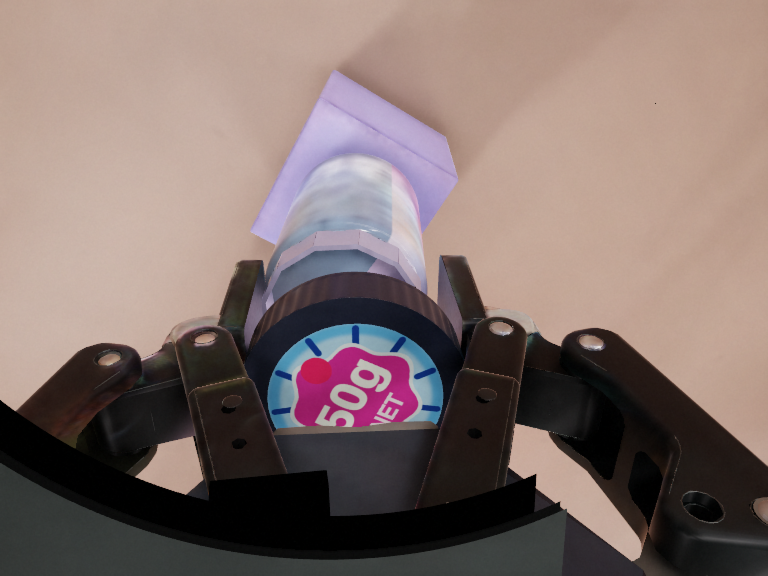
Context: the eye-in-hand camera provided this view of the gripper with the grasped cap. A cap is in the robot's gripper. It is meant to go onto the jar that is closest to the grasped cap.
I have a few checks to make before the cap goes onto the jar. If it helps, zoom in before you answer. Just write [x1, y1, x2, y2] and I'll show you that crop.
[180, 170, 530, 520]
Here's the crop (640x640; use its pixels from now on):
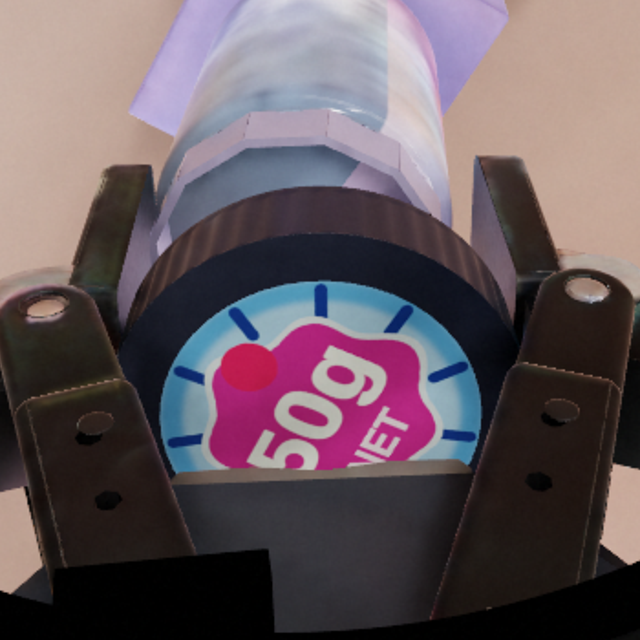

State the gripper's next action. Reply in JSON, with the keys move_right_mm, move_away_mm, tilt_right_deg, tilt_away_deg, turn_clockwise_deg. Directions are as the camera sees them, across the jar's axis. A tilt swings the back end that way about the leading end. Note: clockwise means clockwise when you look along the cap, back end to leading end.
{"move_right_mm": -4.5, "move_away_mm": 0.7, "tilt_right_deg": -3, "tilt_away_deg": 4, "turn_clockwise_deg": 0}

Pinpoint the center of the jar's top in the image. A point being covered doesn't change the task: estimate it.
(298, 269)

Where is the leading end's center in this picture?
(320, 362)

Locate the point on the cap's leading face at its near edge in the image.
(340, 184)

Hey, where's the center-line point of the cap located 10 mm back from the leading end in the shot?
(320, 405)

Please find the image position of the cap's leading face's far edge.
(303, 515)

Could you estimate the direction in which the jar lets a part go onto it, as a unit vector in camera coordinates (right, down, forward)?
[0.01, -0.49, 0.87]

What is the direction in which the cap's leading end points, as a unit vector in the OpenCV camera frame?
[-0.04, -0.42, 0.90]

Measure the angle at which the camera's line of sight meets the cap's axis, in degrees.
33

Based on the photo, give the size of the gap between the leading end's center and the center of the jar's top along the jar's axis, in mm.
23.7

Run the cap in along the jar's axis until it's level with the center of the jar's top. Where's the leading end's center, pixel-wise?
(328, 268)
